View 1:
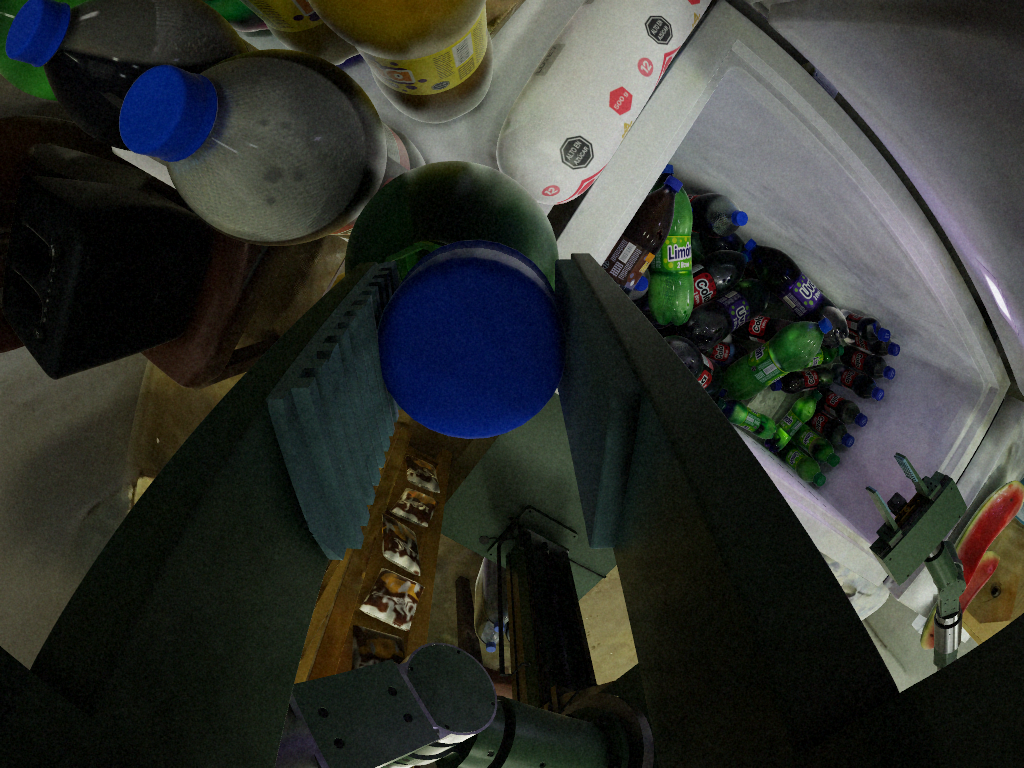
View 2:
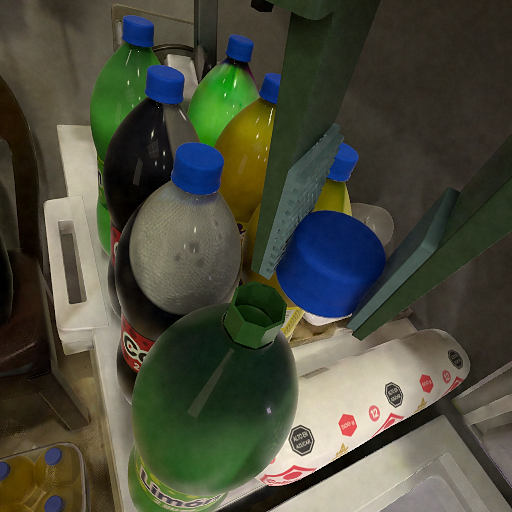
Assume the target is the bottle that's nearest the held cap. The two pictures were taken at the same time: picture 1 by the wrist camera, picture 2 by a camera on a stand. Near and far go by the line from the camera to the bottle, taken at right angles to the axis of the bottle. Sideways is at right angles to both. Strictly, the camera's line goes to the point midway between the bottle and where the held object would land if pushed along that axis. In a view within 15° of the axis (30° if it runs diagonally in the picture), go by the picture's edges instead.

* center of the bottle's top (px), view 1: (421, 291)
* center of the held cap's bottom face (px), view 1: (475, 324)
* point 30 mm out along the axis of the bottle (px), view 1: (398, 309)
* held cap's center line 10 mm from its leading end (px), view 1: (472, 340)
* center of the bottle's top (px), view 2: (259, 304)
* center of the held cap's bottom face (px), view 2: (320, 277)
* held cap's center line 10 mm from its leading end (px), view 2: (331, 259)
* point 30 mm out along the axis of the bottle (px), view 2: (282, 257)
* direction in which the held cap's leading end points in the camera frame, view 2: [-0.22, 0.63, 0.74]
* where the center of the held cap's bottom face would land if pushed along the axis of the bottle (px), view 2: (286, 330)
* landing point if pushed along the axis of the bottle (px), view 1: (480, 299)

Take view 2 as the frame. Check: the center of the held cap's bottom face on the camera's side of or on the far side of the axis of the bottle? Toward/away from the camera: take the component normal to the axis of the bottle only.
camera's side

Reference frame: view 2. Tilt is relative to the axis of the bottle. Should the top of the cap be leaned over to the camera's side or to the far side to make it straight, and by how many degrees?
To the far side, 5 degrees.

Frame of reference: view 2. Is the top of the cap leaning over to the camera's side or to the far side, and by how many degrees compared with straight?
To the camera's side, 5 degrees.

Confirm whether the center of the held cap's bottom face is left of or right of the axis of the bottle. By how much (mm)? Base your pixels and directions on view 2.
14.9 mm right

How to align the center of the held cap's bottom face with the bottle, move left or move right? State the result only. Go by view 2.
left
